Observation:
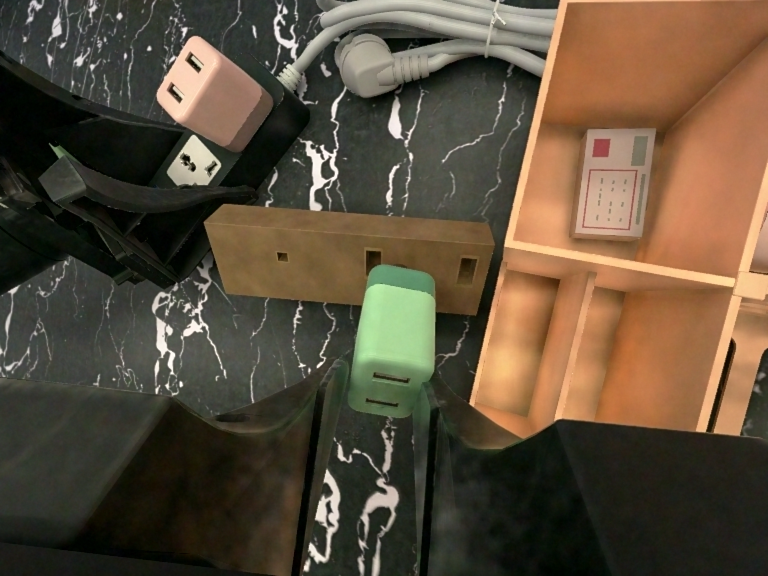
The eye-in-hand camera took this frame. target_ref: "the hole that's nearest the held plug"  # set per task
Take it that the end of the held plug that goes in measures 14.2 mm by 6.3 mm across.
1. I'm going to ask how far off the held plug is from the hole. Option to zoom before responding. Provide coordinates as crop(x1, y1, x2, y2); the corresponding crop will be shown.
crop(320, 200, 470, 350)
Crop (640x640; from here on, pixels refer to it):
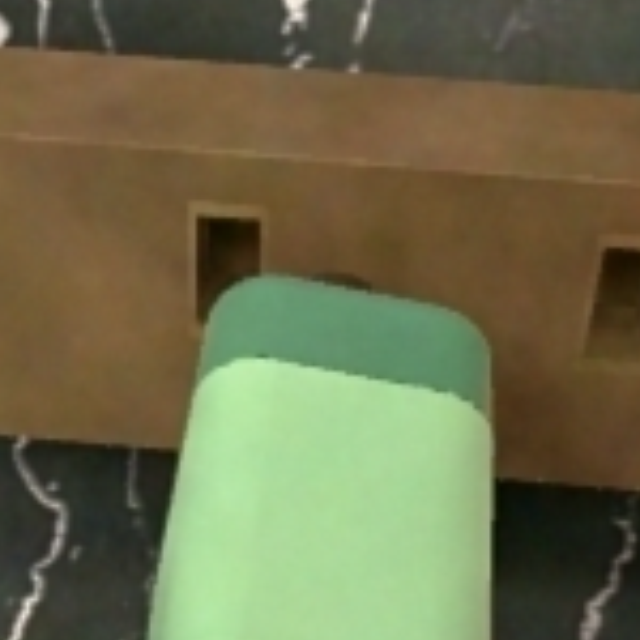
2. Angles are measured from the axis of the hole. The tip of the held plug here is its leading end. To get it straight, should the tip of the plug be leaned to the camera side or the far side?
Lean it 7° to the far side.
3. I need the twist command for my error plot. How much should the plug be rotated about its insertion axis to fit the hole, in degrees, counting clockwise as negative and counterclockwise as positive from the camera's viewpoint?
9°
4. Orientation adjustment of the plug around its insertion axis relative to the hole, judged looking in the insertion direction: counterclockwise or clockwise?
counterclockwise
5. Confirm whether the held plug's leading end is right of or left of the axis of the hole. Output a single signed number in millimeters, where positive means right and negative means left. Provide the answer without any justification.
12.1
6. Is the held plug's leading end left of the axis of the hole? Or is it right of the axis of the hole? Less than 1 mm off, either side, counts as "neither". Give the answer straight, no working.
Right
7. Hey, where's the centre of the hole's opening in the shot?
[227, 274]
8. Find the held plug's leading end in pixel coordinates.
[330, 319]
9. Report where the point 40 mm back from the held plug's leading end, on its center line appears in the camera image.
[303, 612]
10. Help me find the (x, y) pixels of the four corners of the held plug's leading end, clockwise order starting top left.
[315, 266], [372, 277], [344, 368], [290, 358]
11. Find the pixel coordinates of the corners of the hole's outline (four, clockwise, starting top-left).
[196, 214], [261, 219], [257, 331], [195, 326]
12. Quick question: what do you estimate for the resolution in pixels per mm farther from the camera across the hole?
7.4
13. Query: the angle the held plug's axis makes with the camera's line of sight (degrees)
42 degrees
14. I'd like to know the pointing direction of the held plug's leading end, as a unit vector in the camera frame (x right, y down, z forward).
[0.09, -0.70, 0.71]
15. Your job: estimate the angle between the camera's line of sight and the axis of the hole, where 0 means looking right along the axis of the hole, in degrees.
34 degrees
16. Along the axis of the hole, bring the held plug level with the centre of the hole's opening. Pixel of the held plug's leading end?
[332, 298]
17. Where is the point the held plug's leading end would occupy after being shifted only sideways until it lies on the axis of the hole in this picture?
[223, 294]
